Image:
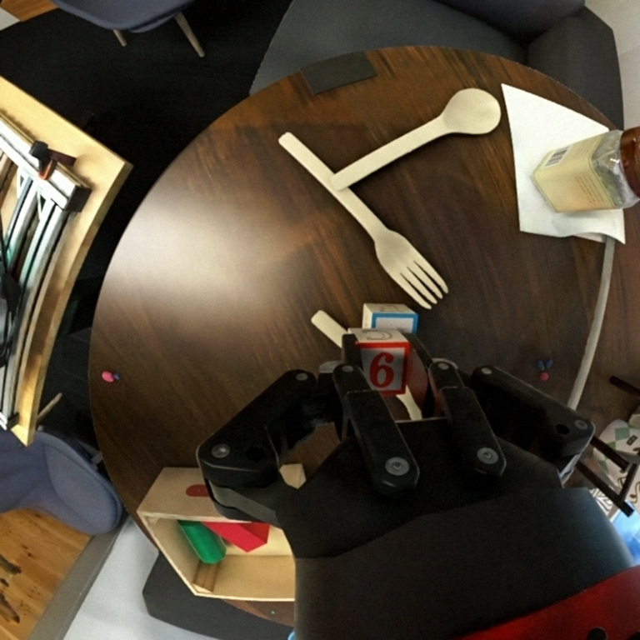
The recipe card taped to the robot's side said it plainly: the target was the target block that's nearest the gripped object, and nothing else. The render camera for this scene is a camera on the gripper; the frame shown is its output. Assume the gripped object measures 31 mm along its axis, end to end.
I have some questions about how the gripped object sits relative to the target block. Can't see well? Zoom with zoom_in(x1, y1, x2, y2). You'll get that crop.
zoom_in(300, 260, 450, 410)
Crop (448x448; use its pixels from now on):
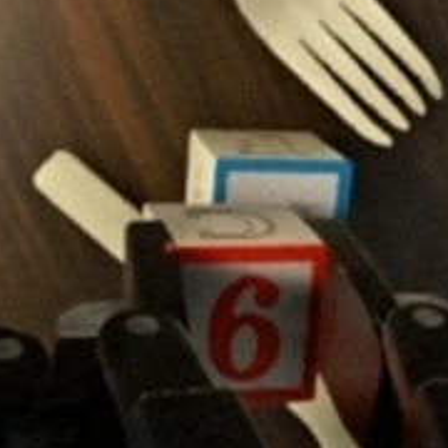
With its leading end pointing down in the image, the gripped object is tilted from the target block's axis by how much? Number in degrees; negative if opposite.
0
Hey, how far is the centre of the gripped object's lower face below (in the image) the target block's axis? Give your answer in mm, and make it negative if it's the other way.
8.9
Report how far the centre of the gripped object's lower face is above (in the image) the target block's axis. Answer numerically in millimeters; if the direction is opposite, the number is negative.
-8.9
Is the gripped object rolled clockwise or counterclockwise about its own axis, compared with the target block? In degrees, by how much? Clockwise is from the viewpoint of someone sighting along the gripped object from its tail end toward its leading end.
counterclockwise, 1°
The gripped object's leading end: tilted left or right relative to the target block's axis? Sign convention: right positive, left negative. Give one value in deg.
0
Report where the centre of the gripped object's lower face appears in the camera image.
(212, 273)
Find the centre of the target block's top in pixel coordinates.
(278, 227)
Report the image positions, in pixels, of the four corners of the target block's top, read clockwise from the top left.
(211, 157), (353, 160), (340, 293), (203, 294)
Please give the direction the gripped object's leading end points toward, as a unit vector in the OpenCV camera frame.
[0.00, -0.22, 0.98]
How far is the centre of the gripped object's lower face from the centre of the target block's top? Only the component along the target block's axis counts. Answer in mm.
1.7 mm
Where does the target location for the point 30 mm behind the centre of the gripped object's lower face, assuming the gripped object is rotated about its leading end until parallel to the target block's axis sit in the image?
(239, 328)
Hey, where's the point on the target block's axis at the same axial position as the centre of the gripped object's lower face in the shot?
(280, 230)
